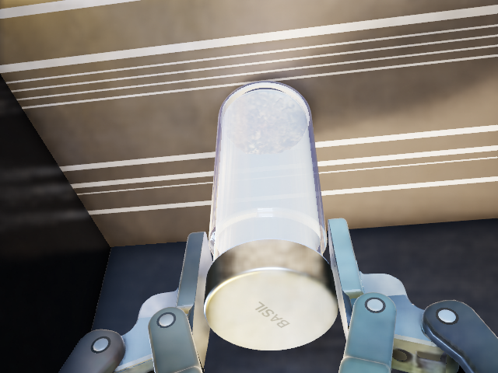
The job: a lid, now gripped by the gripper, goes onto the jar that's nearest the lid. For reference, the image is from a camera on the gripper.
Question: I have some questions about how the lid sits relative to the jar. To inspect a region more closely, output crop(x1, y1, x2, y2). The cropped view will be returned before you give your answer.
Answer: crop(170, 140, 400, 370)
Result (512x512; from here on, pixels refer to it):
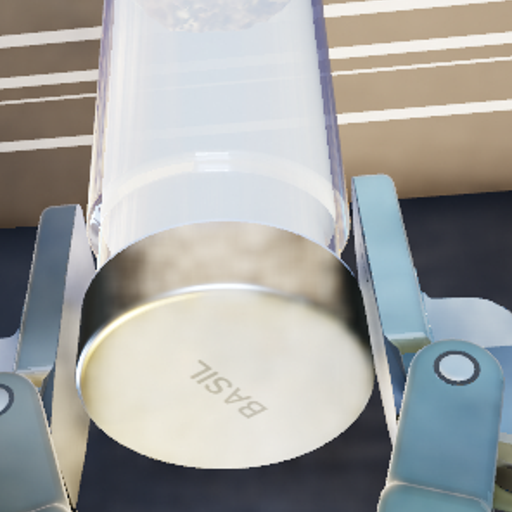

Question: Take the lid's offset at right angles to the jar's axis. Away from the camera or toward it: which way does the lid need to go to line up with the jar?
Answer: toward

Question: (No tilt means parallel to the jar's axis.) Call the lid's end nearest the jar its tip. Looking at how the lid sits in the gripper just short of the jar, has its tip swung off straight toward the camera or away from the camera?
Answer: Its tip has swung 9° away from the camera.

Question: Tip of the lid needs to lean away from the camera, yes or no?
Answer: No
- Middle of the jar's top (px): (218,243)
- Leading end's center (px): (222,316)
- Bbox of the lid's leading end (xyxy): [81, 216, 362, 400]
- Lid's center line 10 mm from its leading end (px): (224,368)
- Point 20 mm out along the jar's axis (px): (220,352)
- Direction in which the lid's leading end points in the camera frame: [0.01, -0.63, 0.78]
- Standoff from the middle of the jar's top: 12.7 mm
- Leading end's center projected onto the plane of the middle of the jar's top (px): (220,249)
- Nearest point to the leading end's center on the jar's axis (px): (219,310)
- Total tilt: 9°
